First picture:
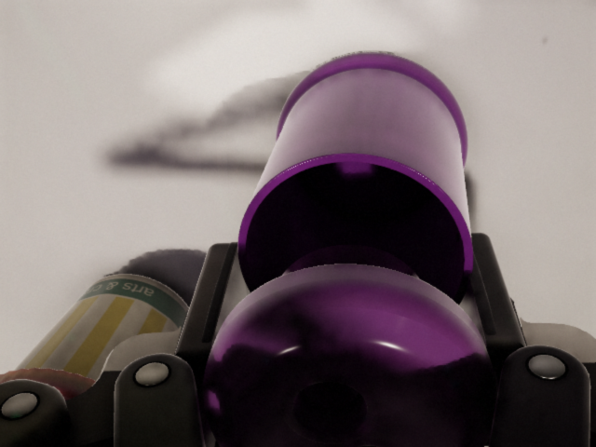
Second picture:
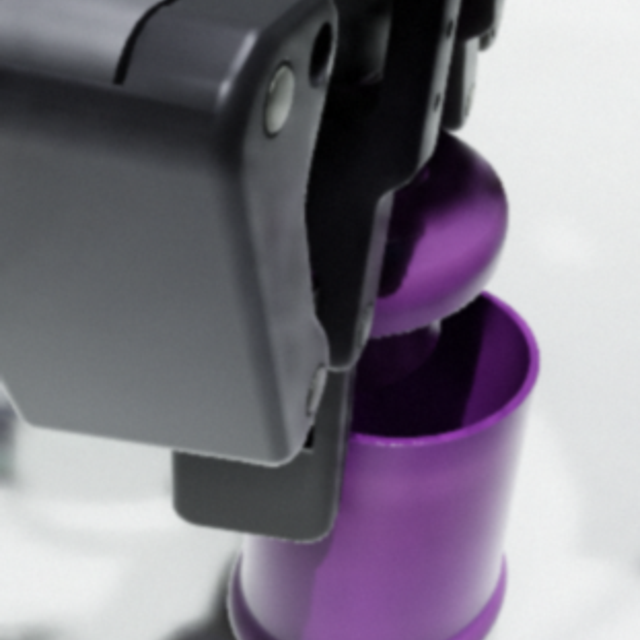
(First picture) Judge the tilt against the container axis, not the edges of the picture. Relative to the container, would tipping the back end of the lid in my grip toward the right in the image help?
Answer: No
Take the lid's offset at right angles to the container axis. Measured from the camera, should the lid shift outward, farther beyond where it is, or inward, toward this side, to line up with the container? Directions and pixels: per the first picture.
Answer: Inward
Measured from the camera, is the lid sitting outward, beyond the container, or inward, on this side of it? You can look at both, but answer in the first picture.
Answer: Outward
